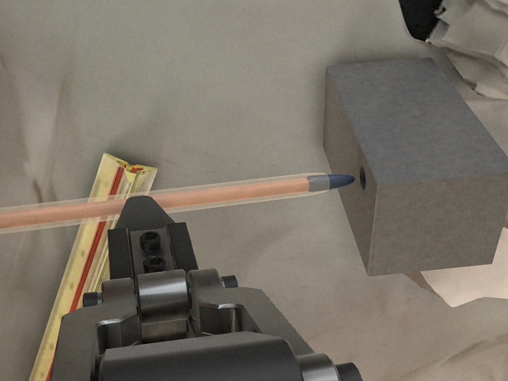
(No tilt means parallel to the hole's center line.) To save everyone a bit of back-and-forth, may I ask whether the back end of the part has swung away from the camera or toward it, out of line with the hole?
Toward
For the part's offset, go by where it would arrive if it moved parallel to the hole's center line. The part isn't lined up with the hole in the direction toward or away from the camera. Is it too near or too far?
Too far
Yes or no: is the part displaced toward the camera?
No
